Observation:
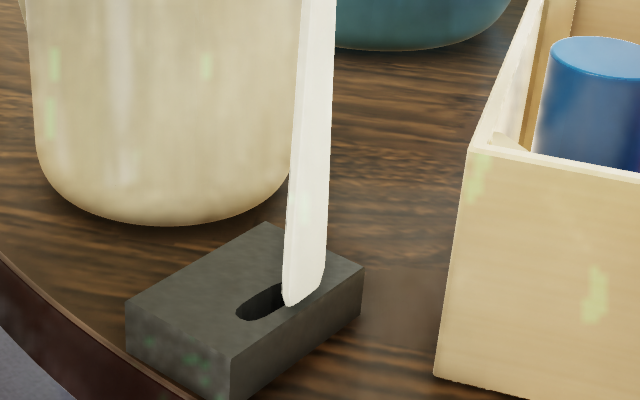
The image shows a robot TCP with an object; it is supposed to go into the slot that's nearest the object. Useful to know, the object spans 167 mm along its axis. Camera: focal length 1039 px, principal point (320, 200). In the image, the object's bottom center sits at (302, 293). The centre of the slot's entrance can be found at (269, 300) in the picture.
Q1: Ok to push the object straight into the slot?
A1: Not yet. Tilt the object's upper end 5° to the far side, pivoting on its bottom. Shift the object 8 mm left. Then slide it straight in.
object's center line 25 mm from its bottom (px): (307, 207)
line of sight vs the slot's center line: 55°
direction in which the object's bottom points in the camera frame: [-0.05, 0.82, 0.57]
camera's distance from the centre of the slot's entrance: 24.6 cm
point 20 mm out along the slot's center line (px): (273, 228)
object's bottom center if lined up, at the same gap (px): (269, 294)
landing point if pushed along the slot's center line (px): (302, 299)
